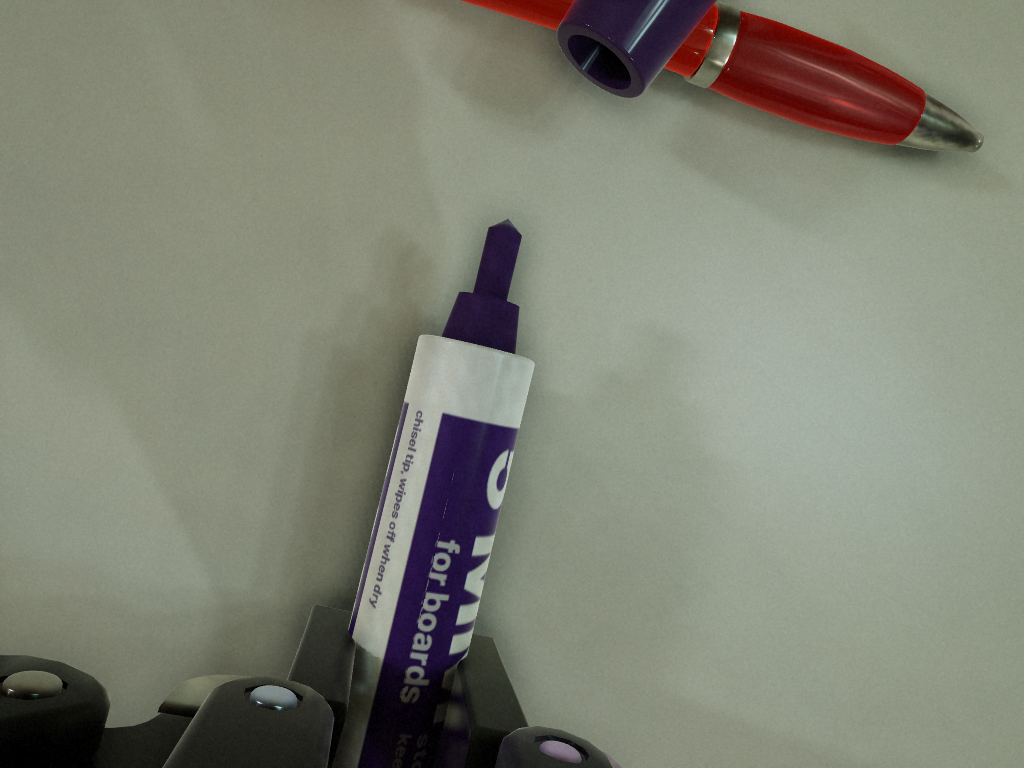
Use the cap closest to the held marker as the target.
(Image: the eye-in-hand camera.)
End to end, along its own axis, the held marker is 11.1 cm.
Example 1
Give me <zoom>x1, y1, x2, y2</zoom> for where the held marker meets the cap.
<zoom>270, 0, 740, 470</zoom>
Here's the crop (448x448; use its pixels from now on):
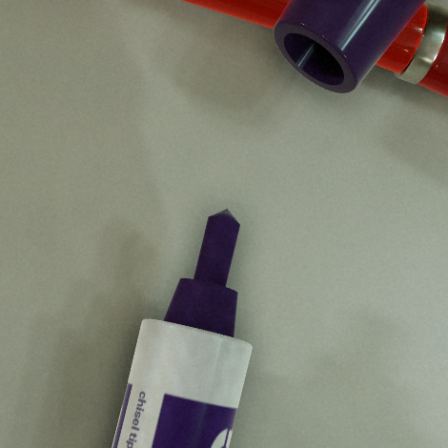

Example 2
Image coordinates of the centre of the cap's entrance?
(313, 60)

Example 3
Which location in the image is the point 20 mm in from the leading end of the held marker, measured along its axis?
(196, 337)

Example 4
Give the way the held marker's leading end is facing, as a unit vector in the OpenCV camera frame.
[0.23, -0.97, 0.01]

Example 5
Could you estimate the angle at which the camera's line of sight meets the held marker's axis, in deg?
77

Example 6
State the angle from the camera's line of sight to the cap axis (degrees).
67

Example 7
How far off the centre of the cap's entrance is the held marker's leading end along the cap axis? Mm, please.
27.0 mm

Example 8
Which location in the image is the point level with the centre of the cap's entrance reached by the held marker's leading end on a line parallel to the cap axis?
(329, 60)

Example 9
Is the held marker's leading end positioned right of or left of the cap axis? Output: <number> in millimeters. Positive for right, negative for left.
2.0

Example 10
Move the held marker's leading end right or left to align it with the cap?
left

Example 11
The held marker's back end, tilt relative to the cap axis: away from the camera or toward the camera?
toward

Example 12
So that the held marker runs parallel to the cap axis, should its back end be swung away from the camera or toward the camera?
away

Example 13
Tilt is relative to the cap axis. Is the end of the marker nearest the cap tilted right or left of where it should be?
left

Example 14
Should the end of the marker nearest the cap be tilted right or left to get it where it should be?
right

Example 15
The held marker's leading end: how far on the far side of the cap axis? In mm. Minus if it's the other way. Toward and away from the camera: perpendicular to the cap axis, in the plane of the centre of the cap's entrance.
-3.1

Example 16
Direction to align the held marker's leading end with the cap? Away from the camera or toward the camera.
away

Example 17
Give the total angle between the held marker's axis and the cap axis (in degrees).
21
